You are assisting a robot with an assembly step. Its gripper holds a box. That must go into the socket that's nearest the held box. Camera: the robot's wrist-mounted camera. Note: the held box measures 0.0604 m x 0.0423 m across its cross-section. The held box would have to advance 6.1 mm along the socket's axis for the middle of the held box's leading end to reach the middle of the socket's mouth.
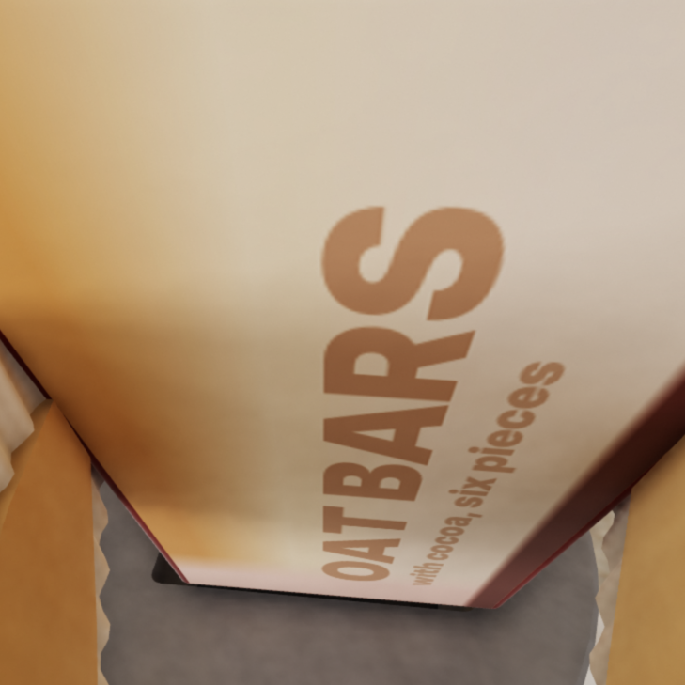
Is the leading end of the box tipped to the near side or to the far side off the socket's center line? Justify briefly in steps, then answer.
Leading end at (345, 492)
50 mm back along its center line: (358, 341)
If it were straight, that would be at (361, 295)
The difference has a component of 40.1 px to the near side
At about 4.18 px/mm, that's 40.1 / 4.18 = 9.6 mm
Its tail end leans asin(9.6 / 50) = 11° that way, so its leading end points to the far side
Answer: Far side
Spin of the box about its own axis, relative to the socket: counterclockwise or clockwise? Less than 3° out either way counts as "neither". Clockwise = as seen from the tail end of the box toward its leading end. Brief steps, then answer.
Across its leading end, its midline runs from (205, 481) to (488, 502)
Matched to the socket, that would run from (205, 480) to (488, 504)
So it's rolled about 0°
Answer: neither
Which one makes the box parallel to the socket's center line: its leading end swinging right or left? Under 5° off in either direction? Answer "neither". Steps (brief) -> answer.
Leading end at (345, 492)
50 mm back along its center line: (358, 341)
If it were straight, that would be at (361, 295)
The difference has a component of 2.1 px left
At about 7.03 px/mm, that's 2.1 / 7.03 = 0.3 mm
Its tail end leans asin(0.3 / 50) = 0° that way
Answer: neither
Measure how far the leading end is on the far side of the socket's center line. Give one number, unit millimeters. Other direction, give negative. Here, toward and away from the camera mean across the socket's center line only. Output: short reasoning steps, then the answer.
Leading end at (345, 492), socket at (321, 496)
Gap along the axis ≈ 6.1 mm
Pushed straight in, it lands at (344, 508)
Its miss has a component of 9.9 px to the near side
Scale that way ≈ 3.89 px/mm
Offset = 9.9 / 3.89 = 2.5 mm
Answer: -2.5
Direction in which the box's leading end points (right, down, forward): [-0.01, 0.61, 0.79]
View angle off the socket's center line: 34°
